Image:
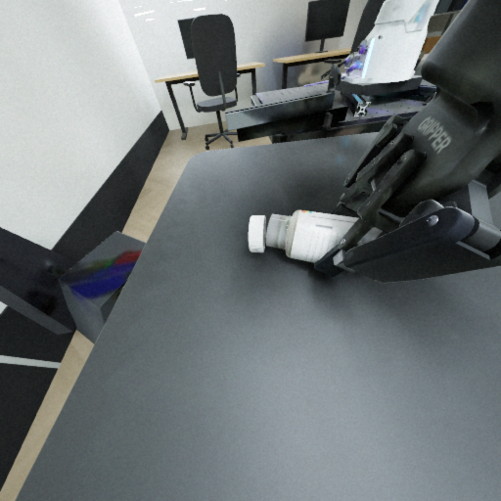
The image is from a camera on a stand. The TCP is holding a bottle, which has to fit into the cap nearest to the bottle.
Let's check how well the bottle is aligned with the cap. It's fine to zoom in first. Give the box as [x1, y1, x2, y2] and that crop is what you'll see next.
[250, 160, 380, 290]
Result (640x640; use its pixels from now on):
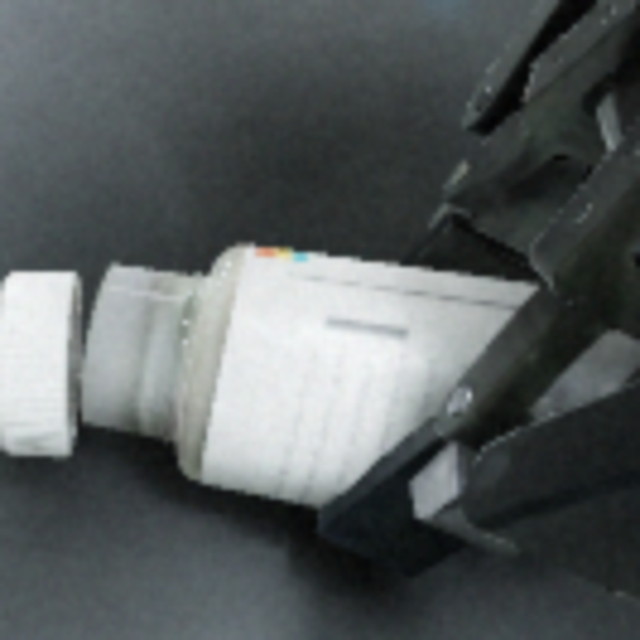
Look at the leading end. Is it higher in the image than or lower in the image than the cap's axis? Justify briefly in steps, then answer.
Leading end at [100, 345], cap at [73, 365]
Gap along the axis ≈ 5.6 mm
Pushed straight in, it lands at [75, 344]
Its miss has a component of 21.2 px toward the top of the picture
Scale that way ≈ 4.59 px/mm
Offset = 21.2 / 4.59 = 4.6 mm
=> Higher
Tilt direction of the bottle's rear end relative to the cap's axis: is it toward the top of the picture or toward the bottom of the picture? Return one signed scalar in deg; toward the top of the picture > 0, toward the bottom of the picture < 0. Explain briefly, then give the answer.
Leading end at [100, 345]
50 mm back along its center line: [337, 386]
If it were straight, that would be at [337, 350]
The difference has a component of 35.4 px toward the bottom of the picture
At about 4.85 px/mm, that's 35.4 / 4.85 = 7.3 mm
Its rear end leans asin(7.3 / 50) = 8° that way, so its leading end points toward the top of the picture
=> -8
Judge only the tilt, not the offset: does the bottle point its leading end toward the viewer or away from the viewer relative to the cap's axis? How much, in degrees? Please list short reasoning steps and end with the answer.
If it were straight, the bottle would be seen about 87° from end-on
It's seen about 81° from end-on
Its rear end leans 87 - 81 = 6° toward the viewer, so its leading end points away from the viewer
=> 6 degrees away
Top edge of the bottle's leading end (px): [115, 265]
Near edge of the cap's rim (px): [66, 366]
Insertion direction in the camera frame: [-0.99, -0.04, 0.16]
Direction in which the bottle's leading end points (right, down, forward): [-0.95, -0.20, 0.25]
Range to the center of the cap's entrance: 18.3 cm
